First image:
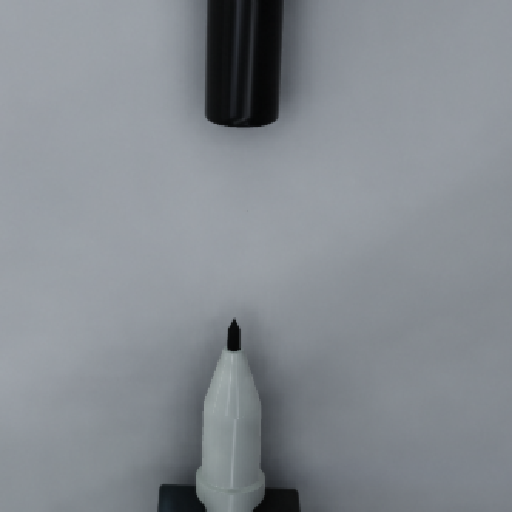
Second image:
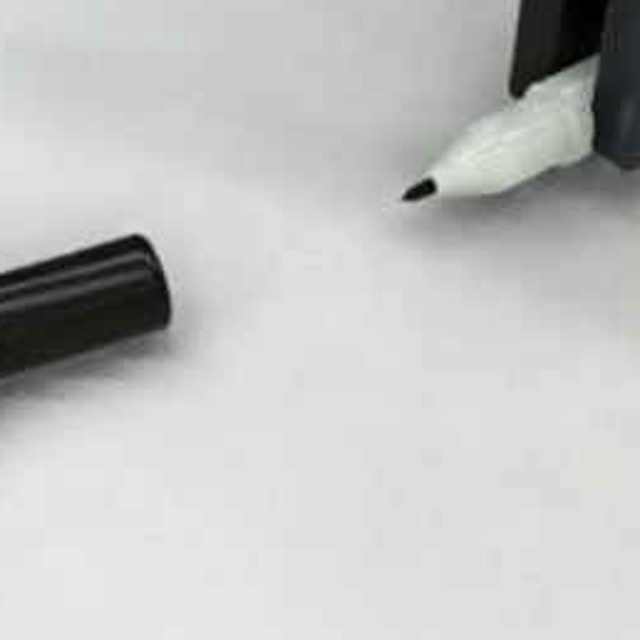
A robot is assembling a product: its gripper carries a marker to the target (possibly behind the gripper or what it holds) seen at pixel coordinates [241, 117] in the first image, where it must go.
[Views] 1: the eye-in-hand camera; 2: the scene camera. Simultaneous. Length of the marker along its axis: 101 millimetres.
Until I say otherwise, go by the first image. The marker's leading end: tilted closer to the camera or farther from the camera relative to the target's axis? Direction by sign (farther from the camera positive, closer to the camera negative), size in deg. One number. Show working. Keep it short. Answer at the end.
Leading end at (234, 316)
20 mm back along its center line: (231, 441)
If it were straight, that would be at (230, 432)
The difference has a component of 10.0 px closer to the camera
At about 3.85 px/mm, that's 10.0 / 3.85 = 2.6 mm
Its tail end leans asin(2.6 / 20) = 7° that way, so its leading end points farther from the camera
Final answer: 7
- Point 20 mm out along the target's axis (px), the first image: (237, 252)
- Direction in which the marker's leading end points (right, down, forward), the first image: [-0.01, -0.97, -0.24]
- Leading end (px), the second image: (398, 201)
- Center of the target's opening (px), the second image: (153, 280)
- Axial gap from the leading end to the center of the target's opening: 30.4 mm
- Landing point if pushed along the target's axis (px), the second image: (153, 282)
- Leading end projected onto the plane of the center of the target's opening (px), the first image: (240, 117)
